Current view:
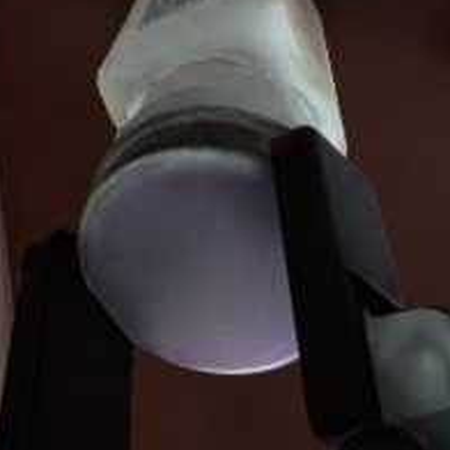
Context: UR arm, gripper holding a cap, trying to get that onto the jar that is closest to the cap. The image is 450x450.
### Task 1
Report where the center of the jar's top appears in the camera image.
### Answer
(213, 185)
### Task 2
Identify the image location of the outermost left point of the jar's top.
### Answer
(105, 172)
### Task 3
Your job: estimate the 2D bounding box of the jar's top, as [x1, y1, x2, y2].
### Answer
[107, 85, 321, 280]
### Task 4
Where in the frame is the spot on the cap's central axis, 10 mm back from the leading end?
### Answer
(210, 267)
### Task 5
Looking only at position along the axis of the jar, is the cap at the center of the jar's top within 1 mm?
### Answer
No
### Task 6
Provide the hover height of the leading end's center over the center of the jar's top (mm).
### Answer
9.2 mm
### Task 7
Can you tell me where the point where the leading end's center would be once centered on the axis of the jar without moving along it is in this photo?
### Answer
(209, 217)
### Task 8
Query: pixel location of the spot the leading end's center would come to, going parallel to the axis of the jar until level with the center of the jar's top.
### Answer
(224, 187)
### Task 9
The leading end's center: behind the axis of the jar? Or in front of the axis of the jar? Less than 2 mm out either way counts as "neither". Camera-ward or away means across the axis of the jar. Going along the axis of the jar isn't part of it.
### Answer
neither
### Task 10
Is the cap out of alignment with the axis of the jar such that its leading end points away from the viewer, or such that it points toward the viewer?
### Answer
Toward
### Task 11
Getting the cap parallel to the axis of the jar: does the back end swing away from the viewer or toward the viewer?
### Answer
Toward
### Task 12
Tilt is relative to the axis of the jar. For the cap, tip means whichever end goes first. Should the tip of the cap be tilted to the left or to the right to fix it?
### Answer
The tip should be tilted to the left.
